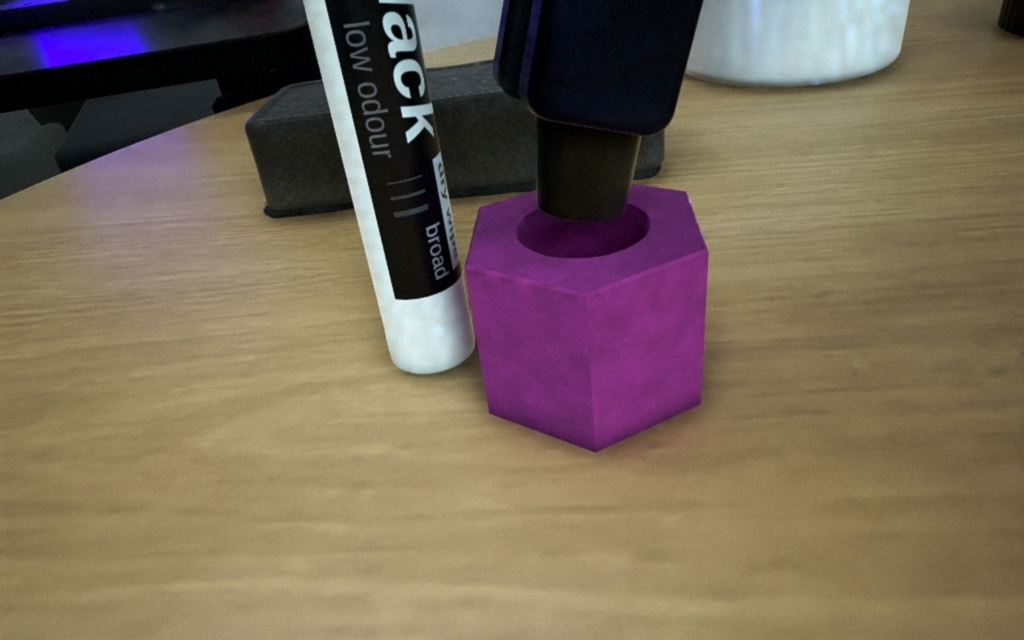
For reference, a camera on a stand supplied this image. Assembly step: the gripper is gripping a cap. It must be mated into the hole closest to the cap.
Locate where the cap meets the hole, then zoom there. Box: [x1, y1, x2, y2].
[430, 70, 680, 320]
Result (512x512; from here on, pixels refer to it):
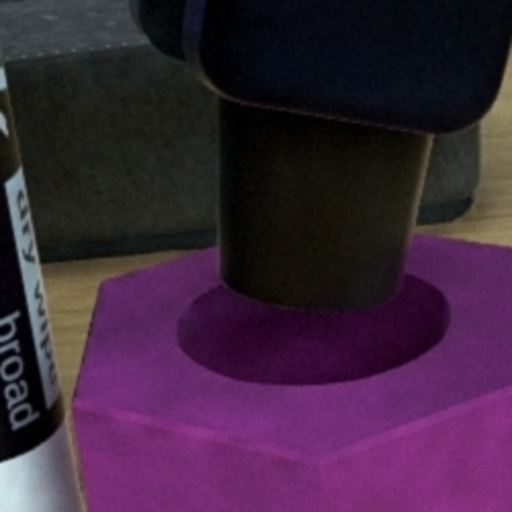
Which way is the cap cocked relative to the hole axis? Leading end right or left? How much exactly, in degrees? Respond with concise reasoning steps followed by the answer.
Leading end at (309, 281)
10 mm back along its center line: (321, 160)
If it were straight, that would be at (302, 165)
The difference has a component of 19.3 px right
At about 12.75 px/mm, that's 19.3 / 12.75 = 1.5 mm
Its back end leans asin(1.5 / 10) = 9° that way, so its leading end points left
Answer: Left, 9 deg
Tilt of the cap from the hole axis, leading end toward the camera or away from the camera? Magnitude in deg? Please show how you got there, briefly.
If it were straight, the cap would be seen about 65° from end-on
It's seen about 72° from end-on
Its back end leans 72 - 65 = 7° away from the camera, so its leading end points toward the camera
Answer: Toward, 7 deg
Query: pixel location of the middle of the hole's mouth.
(312, 319)
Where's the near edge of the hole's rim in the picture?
(316, 385)
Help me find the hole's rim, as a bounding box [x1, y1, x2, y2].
[176, 261, 449, 385]
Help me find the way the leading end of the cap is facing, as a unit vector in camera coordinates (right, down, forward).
[-0.05, 0.88, 0.47]
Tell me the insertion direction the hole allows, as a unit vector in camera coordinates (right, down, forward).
[0.11, 0.83, 0.55]
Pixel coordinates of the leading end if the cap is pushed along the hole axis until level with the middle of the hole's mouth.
(311, 316)
